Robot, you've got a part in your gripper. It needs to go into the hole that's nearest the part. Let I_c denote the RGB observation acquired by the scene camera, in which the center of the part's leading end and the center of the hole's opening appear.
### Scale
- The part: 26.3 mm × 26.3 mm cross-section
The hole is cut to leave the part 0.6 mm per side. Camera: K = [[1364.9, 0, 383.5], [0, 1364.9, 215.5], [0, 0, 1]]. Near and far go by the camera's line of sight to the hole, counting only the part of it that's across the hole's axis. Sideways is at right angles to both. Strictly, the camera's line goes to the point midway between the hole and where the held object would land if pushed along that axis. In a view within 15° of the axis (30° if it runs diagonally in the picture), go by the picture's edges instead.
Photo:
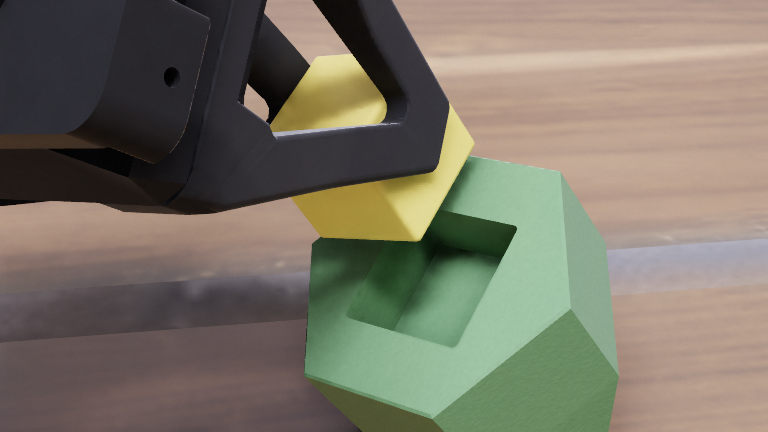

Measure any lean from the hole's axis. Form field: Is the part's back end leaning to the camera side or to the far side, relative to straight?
The back end leans 9° to the far side.

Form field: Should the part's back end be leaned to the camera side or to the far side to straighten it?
The back end should be leaned 9° to the camera side.

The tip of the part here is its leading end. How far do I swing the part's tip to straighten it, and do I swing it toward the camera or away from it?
9°, away from the camera

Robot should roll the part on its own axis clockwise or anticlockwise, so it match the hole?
clockwise

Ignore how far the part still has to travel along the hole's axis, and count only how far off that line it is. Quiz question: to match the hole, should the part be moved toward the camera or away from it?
Toward it

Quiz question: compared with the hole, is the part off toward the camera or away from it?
Away from it

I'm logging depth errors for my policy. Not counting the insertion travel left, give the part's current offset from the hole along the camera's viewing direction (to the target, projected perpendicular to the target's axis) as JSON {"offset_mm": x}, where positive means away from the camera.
{"offset_mm": 17.2}
